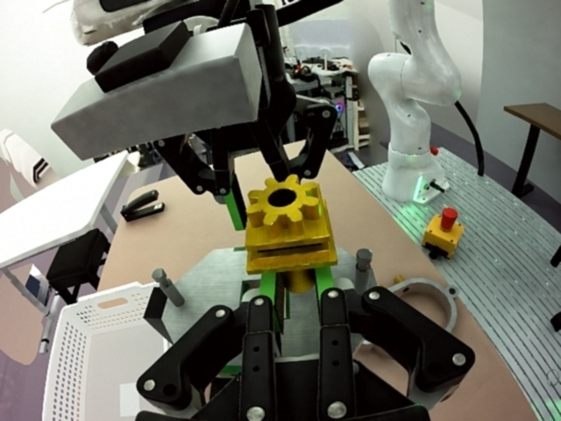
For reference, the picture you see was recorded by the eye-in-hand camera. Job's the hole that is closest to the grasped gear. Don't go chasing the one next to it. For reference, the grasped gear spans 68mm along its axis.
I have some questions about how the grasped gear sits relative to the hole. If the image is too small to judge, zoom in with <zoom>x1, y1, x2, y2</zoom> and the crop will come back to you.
<zoom>190, 140, 410, 360</zoom>
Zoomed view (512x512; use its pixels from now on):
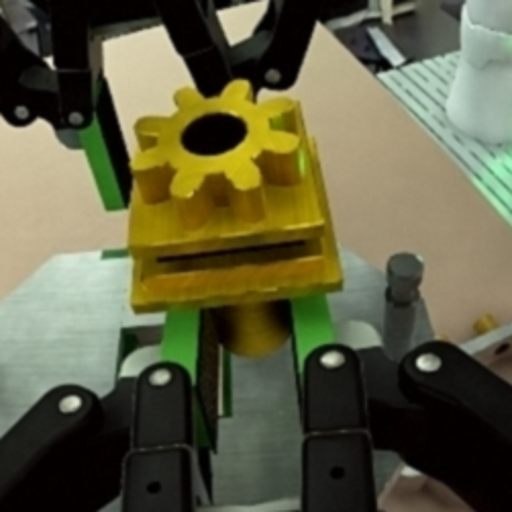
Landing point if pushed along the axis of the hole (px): x=262, y=371
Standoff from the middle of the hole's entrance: 25.1 mm
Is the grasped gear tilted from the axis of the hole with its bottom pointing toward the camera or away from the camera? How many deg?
5° away
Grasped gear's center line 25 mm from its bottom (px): x=242, y=268
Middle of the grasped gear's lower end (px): x=253, y=322
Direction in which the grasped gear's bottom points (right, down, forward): [0.16, 0.72, 0.68]
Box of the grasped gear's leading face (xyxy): [213, 289, 294, 358]
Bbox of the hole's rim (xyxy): [110, 318, 231, 423]
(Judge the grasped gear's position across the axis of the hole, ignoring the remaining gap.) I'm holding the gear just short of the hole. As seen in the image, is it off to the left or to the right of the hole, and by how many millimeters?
To the right, 26.4 mm
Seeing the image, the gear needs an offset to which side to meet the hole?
The left
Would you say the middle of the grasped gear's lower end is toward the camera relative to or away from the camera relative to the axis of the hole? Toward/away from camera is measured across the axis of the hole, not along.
Toward
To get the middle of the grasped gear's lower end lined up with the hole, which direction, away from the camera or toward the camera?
Away
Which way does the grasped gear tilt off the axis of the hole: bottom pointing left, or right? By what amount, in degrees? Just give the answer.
1° right
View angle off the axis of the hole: 35°
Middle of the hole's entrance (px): x=172, y=369
